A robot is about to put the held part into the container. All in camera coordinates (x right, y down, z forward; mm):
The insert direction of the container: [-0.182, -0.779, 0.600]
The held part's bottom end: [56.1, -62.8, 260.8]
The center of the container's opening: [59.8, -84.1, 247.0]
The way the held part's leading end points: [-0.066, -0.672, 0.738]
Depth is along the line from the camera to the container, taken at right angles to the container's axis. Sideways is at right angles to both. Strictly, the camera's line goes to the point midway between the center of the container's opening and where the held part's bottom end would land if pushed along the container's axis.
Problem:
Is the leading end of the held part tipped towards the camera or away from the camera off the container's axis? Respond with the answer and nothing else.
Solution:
away

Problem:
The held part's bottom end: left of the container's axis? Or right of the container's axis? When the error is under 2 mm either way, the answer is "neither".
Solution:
left

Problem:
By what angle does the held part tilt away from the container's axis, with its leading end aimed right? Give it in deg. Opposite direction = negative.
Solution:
0

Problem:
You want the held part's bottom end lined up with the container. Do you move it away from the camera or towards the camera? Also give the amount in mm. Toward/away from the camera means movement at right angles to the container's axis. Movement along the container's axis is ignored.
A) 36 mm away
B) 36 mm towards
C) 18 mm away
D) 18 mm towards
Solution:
D
